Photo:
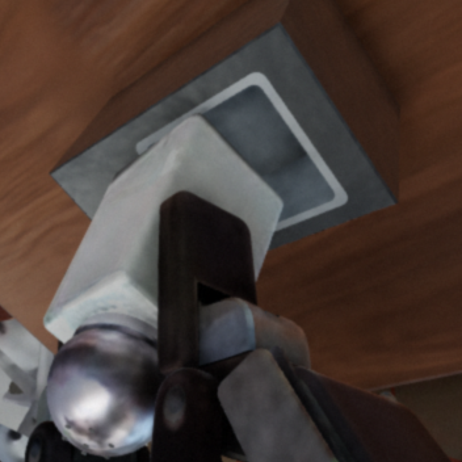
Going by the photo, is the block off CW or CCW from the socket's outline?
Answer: It's off 6° CCW.
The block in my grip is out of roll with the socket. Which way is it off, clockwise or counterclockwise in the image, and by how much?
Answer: Counterclockwise, by 6°.
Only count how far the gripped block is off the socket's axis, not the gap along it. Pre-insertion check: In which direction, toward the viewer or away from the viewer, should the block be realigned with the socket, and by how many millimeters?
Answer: Toward the viewer, 6.6 mm
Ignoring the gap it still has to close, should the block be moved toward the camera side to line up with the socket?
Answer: Yes
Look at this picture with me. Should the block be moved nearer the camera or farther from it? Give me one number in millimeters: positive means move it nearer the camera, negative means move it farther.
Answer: +6.6 mm
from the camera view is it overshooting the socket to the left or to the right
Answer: to the left
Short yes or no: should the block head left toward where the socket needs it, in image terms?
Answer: No
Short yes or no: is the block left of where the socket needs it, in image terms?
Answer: Yes
